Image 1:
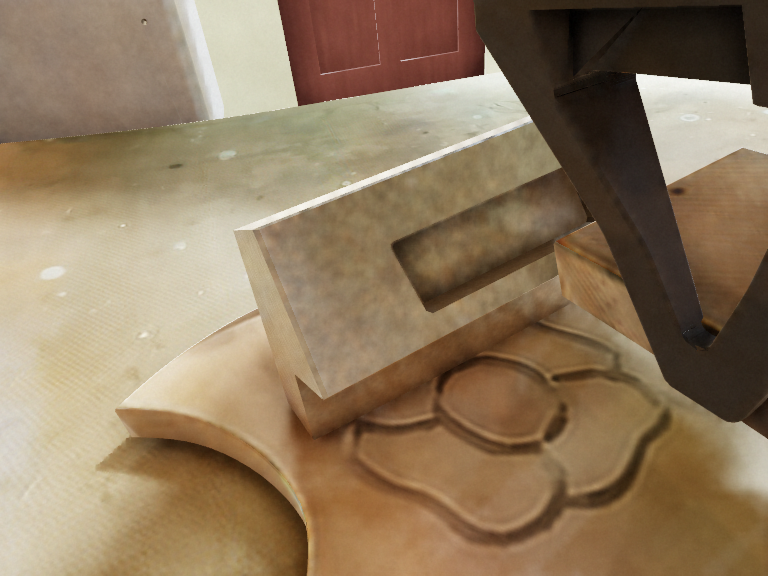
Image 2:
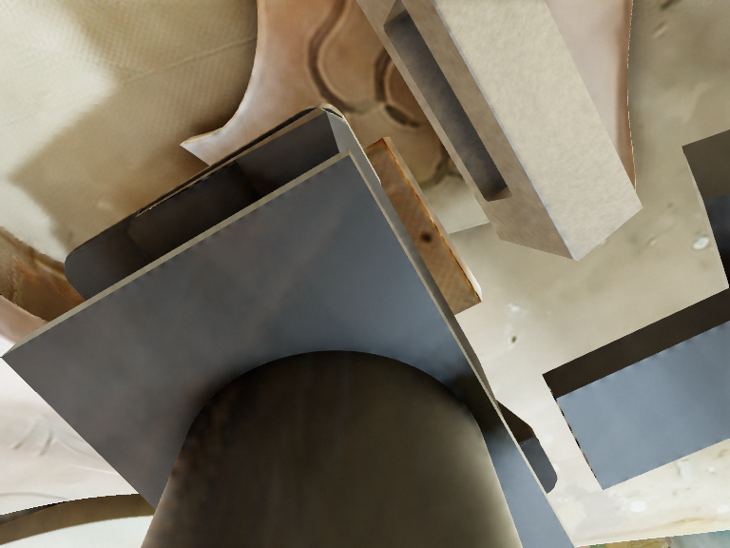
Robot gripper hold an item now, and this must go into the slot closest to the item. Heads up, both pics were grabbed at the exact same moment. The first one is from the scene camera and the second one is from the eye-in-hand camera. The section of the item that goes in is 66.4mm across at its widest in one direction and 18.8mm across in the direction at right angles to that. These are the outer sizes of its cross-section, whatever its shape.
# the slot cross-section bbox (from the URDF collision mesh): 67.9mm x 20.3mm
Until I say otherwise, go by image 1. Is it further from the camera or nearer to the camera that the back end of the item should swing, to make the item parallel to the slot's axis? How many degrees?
Nearer, 7°
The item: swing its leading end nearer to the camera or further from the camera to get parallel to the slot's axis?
Further
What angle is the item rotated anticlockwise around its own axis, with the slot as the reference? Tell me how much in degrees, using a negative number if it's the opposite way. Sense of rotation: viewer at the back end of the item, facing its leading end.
1
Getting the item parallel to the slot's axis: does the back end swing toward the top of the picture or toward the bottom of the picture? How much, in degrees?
Up, 23°
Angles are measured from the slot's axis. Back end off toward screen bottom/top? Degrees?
Toward screen bottom, 23°
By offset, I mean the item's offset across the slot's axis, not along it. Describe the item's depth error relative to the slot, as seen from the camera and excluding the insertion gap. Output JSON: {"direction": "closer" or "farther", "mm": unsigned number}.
{"direction": "farther", "mm": 28.5}
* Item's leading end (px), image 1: (653,219)
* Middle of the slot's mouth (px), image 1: (513,230)
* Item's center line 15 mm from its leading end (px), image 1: (709,243)
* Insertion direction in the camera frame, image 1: [-0.41, -0.09, 0.91]
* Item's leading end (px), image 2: (437,219)
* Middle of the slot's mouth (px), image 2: (448,112)
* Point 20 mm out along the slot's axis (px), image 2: (396,151)
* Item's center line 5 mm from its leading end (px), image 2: (424,227)
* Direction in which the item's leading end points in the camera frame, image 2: [0.84, -0.46, -0.29]
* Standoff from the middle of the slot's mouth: 18.5 mm
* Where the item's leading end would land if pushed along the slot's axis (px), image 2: (480,186)
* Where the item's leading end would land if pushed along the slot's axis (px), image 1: (597,220)
